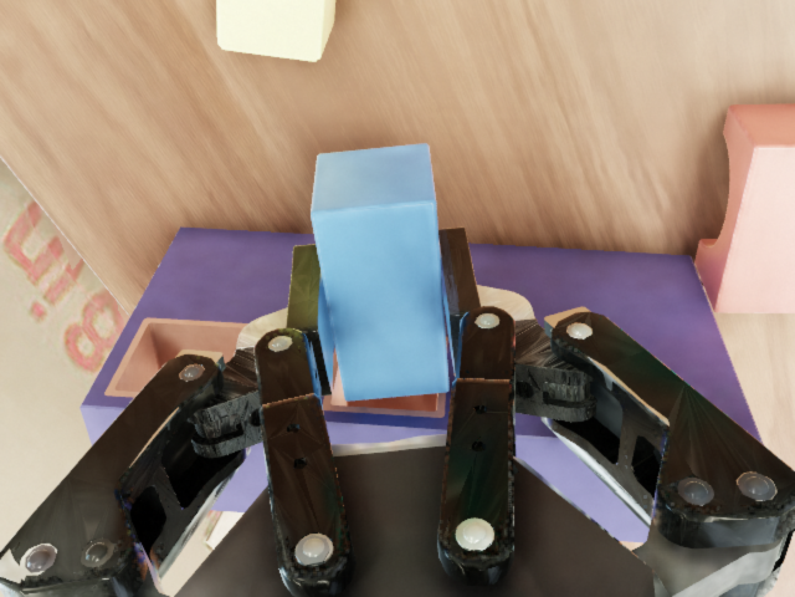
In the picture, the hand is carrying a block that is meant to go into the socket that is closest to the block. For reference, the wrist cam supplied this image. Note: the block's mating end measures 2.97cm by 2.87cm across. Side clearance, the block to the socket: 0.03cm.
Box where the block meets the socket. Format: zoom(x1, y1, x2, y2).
zoom(200, 100, 550, 450)
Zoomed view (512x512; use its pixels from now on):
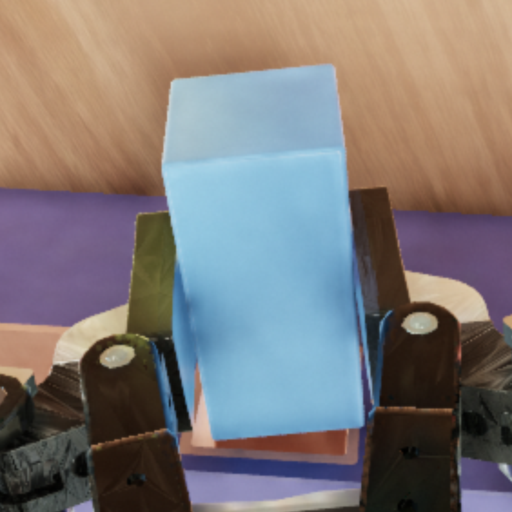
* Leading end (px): (286,382)
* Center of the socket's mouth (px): (275,396)
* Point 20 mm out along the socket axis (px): (275,317)
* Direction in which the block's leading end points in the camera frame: [0.09, 0.79, 0.61]
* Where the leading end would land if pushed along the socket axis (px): (286,396)

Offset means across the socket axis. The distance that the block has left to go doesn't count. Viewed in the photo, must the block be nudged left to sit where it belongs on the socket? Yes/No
Yes

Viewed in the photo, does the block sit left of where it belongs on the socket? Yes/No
No

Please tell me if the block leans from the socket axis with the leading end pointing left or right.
Right

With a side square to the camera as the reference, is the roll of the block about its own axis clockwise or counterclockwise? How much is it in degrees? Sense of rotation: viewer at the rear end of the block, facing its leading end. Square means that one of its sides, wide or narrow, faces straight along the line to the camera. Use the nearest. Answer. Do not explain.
Clockwise, 3 degrees

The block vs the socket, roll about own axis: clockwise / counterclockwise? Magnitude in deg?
Counterclockwise, 6 degrees

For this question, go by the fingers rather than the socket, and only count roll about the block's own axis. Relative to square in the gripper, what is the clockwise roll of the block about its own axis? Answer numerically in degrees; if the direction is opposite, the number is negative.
+1
